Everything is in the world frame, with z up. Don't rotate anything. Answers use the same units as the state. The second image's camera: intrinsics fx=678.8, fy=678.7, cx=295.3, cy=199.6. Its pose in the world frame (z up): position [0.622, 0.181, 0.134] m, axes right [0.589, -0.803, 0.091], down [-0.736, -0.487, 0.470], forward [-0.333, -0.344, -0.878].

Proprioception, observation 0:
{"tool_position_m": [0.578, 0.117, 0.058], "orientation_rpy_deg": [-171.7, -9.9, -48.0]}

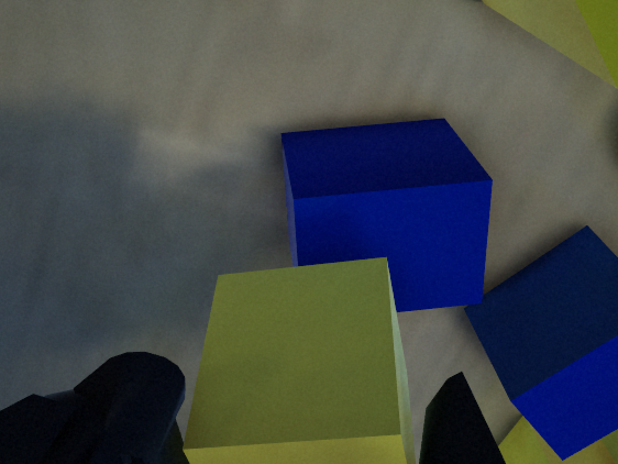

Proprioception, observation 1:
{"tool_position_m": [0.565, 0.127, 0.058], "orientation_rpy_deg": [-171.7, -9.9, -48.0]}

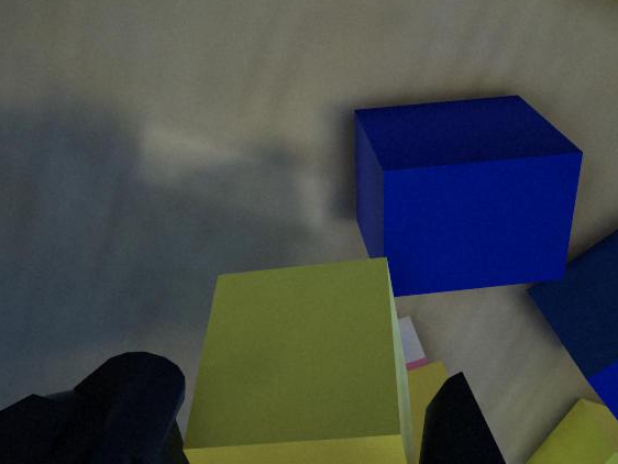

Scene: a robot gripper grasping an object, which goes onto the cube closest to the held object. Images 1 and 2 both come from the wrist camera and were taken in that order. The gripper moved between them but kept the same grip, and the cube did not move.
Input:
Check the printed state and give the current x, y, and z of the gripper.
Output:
[0.565, 0.127, 0.058]
